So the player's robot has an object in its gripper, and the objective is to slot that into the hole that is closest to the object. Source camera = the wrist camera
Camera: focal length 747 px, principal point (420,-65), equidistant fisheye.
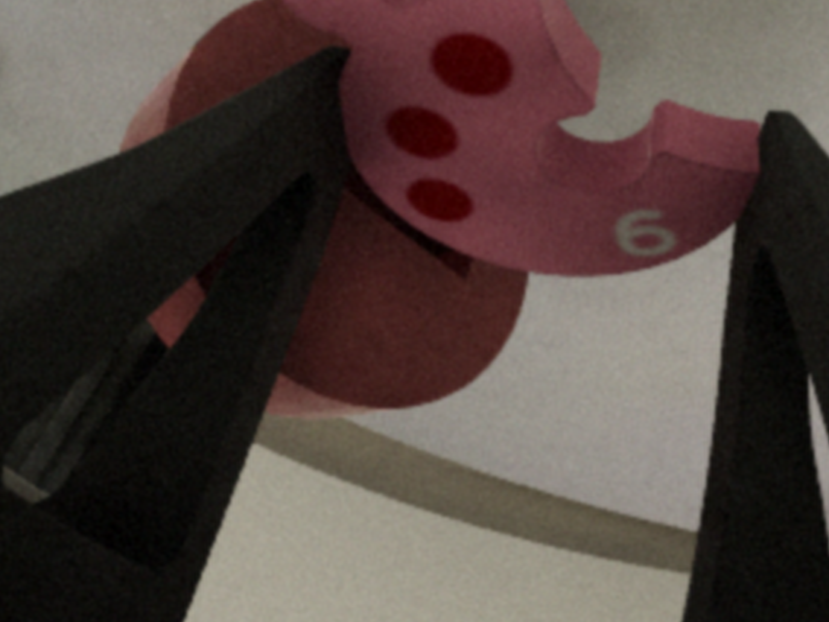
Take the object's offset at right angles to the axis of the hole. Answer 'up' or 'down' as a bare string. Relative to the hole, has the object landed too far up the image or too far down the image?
down
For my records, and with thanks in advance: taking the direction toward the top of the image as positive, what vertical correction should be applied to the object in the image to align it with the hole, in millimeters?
+4.7 mm
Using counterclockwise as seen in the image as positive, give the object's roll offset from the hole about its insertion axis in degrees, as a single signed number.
2.1
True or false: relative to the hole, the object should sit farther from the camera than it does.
True
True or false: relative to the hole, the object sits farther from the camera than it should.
False
